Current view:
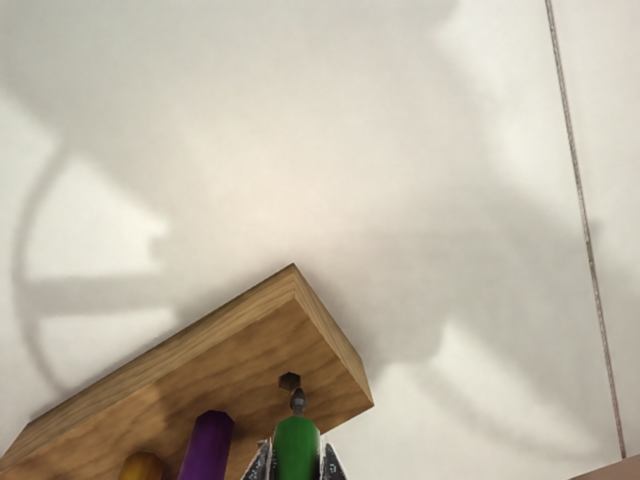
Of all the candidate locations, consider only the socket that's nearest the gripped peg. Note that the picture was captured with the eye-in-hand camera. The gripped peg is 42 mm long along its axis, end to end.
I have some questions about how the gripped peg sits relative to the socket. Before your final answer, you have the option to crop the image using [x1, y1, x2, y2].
[230, 330, 380, 480]
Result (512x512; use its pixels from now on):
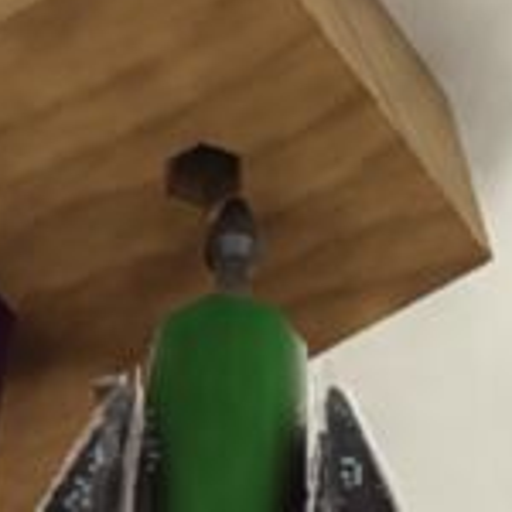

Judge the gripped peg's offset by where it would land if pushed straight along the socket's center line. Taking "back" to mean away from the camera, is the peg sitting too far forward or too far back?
too far back

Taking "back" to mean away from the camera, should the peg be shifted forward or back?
forward

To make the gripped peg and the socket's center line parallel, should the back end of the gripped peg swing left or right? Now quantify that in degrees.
right, 4°

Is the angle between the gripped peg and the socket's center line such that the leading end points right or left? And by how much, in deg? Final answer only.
right, 4°
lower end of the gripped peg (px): (236, 203)
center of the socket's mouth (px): (203, 178)
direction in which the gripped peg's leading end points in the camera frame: [0.00, -0.36, 0.93]
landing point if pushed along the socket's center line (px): (236, 193)
